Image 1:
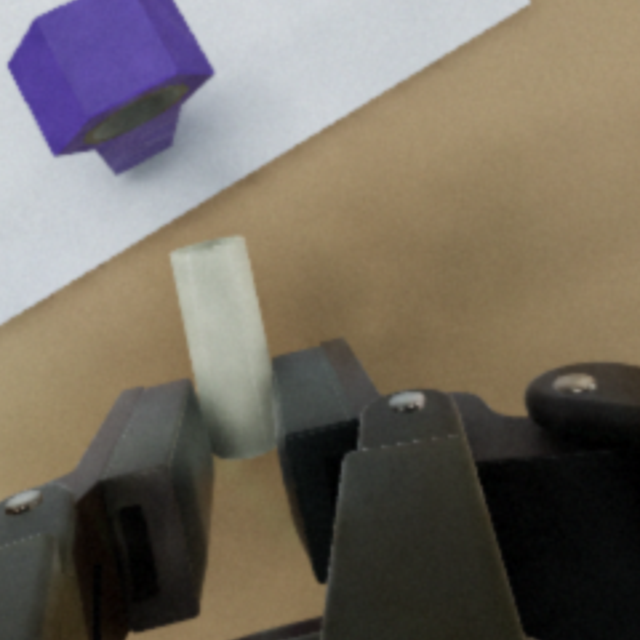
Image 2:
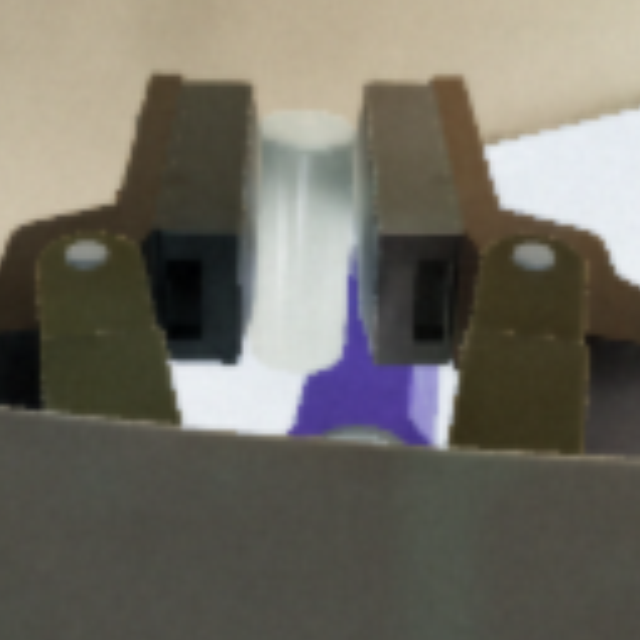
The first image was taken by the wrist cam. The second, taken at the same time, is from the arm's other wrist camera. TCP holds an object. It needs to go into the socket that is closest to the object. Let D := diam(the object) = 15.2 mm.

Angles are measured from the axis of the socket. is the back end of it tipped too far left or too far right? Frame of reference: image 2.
right
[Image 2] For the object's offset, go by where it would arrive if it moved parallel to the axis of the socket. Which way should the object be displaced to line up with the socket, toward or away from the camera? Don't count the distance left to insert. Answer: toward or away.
away
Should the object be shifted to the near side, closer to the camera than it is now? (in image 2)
No
